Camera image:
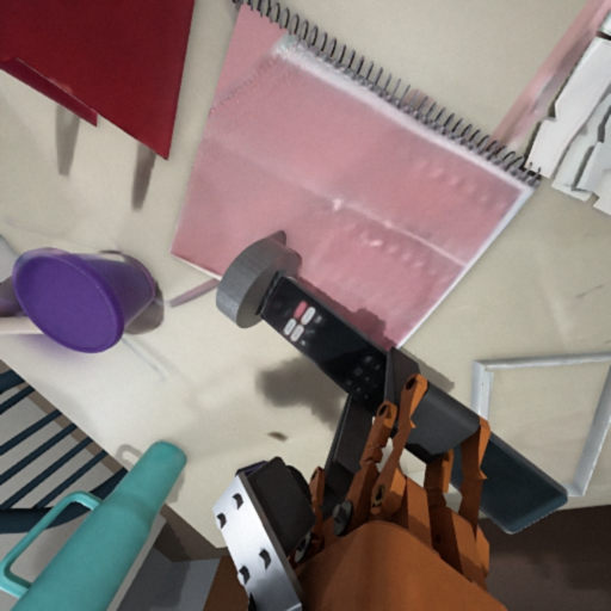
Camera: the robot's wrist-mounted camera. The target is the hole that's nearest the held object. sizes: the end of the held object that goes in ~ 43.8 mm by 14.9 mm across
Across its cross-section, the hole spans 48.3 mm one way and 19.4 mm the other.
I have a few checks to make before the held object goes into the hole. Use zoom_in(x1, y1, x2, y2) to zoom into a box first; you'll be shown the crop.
zoom_in(210, 240, 400, 430)
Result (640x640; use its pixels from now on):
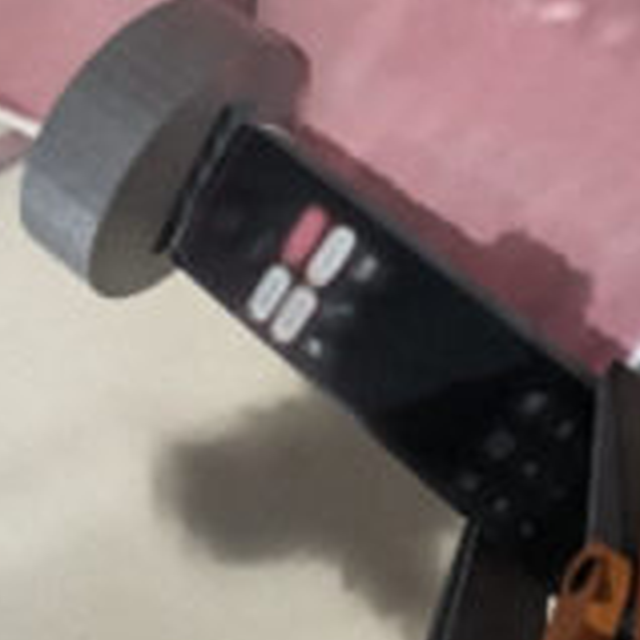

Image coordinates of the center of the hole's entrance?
[204, 178]

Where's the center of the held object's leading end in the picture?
[215, 186]

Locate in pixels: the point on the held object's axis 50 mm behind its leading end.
[362, 308]

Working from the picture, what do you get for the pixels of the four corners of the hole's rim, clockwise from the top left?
[222, 104], [262, 95], [188, 239], [147, 258]

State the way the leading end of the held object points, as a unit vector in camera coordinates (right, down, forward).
[-0.75, -0.60, 0.27]

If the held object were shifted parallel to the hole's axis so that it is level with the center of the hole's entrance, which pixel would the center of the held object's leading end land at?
[203, 177]

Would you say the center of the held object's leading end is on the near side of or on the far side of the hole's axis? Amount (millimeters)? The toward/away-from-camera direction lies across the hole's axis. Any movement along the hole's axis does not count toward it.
Hard to tell from this view: probably between 6.0 mm to the near side and 7.0 mm to the far side. I'd look again from closer, or from another side.

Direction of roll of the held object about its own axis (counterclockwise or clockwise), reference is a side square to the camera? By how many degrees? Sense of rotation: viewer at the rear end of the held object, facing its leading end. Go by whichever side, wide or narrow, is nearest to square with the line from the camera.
Counterclockwise, 25 degrees

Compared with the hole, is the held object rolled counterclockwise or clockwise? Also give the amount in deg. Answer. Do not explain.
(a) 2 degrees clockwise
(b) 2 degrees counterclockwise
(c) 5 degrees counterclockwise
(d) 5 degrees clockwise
d

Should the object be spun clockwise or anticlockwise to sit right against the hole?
anticlockwise

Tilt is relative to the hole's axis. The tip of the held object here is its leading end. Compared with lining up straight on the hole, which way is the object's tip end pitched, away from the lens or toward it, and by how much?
Away from the lens, 3°

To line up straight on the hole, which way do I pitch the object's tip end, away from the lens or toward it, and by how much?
Toward the lens, 3°

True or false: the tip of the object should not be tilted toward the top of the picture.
True

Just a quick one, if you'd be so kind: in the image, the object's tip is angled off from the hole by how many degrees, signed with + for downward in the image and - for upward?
-2°
